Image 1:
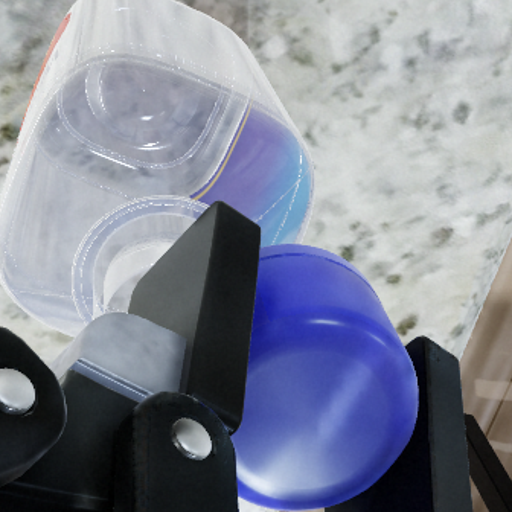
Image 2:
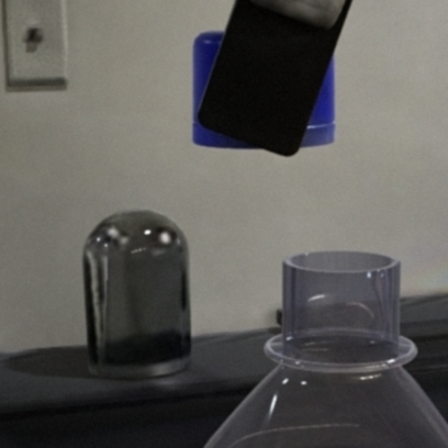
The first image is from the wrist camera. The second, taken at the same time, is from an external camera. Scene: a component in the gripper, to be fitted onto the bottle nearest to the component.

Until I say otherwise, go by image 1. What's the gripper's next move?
Shift the component 16.8 mm left and 5.6 mm away from the camera. Then push it straight on.
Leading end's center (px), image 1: (282, 339)
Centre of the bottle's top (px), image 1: (168, 325)
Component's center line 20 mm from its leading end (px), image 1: (306, 408)
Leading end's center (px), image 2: (263, 141)
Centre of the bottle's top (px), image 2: (341, 261)
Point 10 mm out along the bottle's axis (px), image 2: (341, 214)
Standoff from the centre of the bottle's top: 24.8 mm
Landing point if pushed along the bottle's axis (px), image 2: (264, 255)
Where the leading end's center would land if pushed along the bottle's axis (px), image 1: (261, 274)
